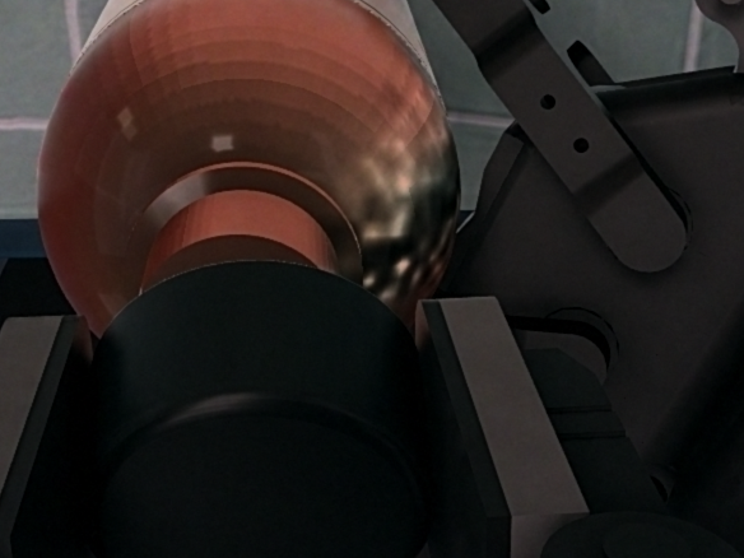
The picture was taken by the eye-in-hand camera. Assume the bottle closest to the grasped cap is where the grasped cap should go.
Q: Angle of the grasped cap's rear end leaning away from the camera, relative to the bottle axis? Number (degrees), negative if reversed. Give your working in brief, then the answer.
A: Leading end at (256, 385)
10 mm back along its center line: (256, 467)
If it were straight, that would be at (254, 444)
The difference has a component of 25.2 px further from the camera
At about 9.86 px/mm, that's 25.2 / 9.86 = 2.6 mm
Its rear end leans asin(2.6 / 10) = 15° that way, so its leading end points nearer to the camera
So: 15
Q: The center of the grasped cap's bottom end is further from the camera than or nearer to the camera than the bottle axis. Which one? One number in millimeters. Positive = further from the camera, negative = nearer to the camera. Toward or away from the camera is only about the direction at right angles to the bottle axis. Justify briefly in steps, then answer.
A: Leading end at (256, 385), bottle at (239, 330)
Gap along the axis ≈ 32.9 mm
Pushed straight on, it lands at (262, 242)
Its miss has a component of 89.4 px nearer to the camera
Scale that way ≈ 7.69 px/mm
Offset = 89.4 / 7.69 = 11.6 mm
So: -11.6
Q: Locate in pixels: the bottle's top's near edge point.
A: (244, 233)
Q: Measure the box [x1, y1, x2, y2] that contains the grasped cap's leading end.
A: [90, 257, 421, 494]
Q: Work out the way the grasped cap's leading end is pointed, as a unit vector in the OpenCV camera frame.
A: [-0.01, -0.62, 0.78]
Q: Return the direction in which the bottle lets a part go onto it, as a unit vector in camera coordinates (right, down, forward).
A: [0.02, -0.40, 0.92]
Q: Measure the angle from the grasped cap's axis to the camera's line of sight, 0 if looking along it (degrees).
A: 45
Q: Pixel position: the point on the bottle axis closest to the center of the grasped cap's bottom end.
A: (227, 489)
